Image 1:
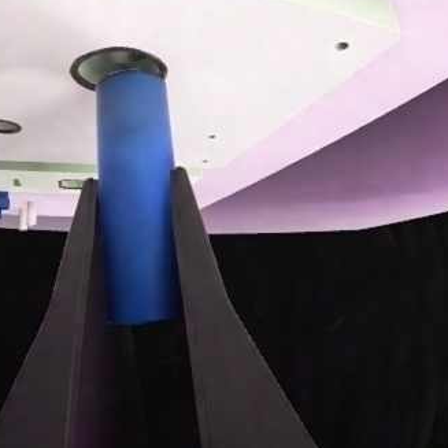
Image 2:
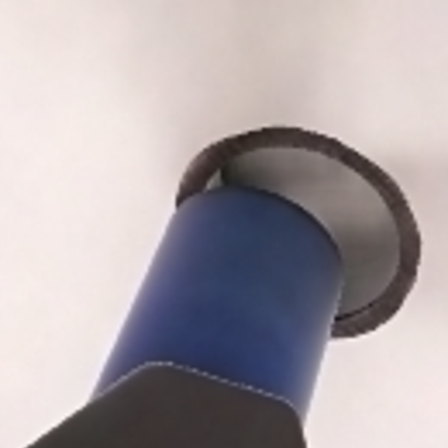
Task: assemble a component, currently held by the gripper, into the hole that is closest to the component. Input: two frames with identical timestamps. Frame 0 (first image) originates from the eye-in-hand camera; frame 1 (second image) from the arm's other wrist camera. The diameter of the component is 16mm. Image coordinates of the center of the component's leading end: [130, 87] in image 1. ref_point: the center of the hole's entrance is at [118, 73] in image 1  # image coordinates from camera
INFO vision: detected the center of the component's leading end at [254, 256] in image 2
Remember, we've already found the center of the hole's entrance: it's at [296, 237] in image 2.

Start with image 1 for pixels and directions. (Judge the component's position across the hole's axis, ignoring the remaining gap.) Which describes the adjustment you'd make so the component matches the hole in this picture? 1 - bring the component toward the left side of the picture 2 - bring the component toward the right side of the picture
1
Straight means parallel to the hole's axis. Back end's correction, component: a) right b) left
b
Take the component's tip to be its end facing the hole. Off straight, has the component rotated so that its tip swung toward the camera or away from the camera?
Away from the camera
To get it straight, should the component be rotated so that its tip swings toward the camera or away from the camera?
Toward the camera
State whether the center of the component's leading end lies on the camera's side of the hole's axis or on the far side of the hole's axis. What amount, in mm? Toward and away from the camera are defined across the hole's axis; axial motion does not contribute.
Far side, 1.7 mm
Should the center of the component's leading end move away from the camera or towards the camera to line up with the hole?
Towards
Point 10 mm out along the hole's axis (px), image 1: [117, 114]
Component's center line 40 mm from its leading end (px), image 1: [144, 269]
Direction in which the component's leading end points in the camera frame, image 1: [-0.09, -0.94, 0.34]
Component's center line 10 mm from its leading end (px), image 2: [224, 338]
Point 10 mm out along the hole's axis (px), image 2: [269, 308]
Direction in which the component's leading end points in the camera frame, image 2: [0.28, -0.43, 0.86]
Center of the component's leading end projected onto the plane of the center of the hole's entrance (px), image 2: [261, 238]
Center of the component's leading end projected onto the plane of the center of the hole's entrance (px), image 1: [130, 76]
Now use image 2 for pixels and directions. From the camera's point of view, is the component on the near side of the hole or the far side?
The far side.
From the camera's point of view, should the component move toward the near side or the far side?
Toward the near side.
